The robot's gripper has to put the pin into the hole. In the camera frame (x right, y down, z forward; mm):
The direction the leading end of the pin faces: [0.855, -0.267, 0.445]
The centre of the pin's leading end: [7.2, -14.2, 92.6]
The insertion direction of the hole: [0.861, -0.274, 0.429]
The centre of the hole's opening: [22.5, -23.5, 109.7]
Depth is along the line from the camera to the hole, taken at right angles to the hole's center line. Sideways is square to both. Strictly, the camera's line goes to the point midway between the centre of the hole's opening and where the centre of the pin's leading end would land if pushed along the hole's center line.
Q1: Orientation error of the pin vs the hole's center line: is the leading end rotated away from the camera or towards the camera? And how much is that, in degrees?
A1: away, 1°
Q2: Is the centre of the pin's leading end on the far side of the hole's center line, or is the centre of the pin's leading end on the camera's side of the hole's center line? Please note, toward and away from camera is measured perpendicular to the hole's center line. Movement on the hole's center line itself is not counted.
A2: camera's side
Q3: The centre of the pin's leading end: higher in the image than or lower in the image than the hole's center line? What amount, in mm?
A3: lower, 2.9 mm
